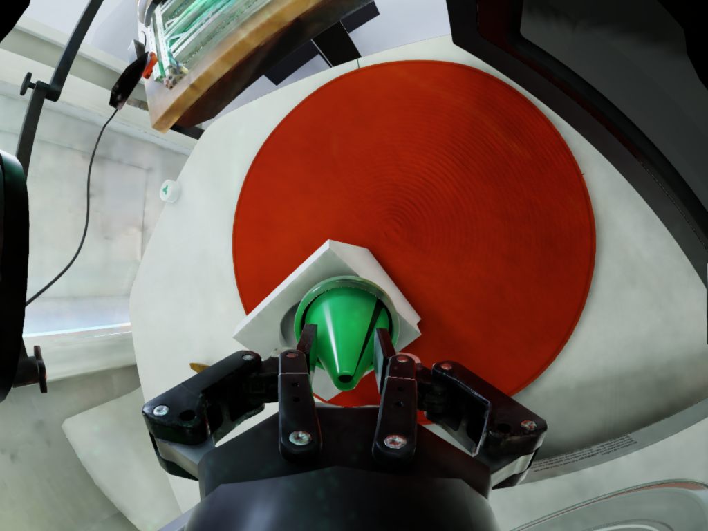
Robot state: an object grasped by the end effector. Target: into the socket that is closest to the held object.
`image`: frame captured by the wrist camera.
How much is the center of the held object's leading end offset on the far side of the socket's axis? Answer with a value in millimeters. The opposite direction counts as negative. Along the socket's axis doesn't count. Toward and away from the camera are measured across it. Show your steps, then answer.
Leading end at (346, 324), socket at (327, 336)
Gap along the axis ≈ 8.7 mm
Pushed straight in, it lands at (345, 317)
Its miss has a component of 16.9 px toward the camera
Scale that way ≈ 1.12 px/mm
Offset = 16.9 / 1.12 = 15.1 mm
So: -15.1
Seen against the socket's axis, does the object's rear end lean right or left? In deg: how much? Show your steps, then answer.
Leading end at (346, 324)
50 mm back along its center line: (345, 362)
If it were straight, that would be at (354, 376)
The difference has a component of 7.3 px left
At about 1.83 px/mm, that's 7.3 / 1.83 = 4.0 mm
Its rear end leans asin(4.0 / 50) = 5° that way, so its leading end points right
So: 5° left
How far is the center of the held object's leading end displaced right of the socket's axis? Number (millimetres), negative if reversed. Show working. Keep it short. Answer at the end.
Leading end at (346, 324), socket at (327, 336)
Gap along the axis ≈ 8.7 mm
Pushed straight in, it lands at (345, 317)
Its miss has a component of 20.0 px right
Scale that way ≈ 1.39 px/mm
Offset = 20.0 / 1.39 = 14.4 mm
So: 14.4
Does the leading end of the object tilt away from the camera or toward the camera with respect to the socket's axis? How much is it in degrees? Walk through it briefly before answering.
If it were straight, the object would be seen about 36° from end-on
It's seen about 24° from end-on
Its rear end leans 36 - 24 = 12° toward the camera, so its leading end points away from the camera
So: 12° away
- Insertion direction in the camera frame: [-0.10, -0.42, 0.90]
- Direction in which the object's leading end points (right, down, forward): [-0.01, -0.23, 0.97]
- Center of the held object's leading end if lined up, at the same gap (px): (327, 343)
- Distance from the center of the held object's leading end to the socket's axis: 20.9 mm
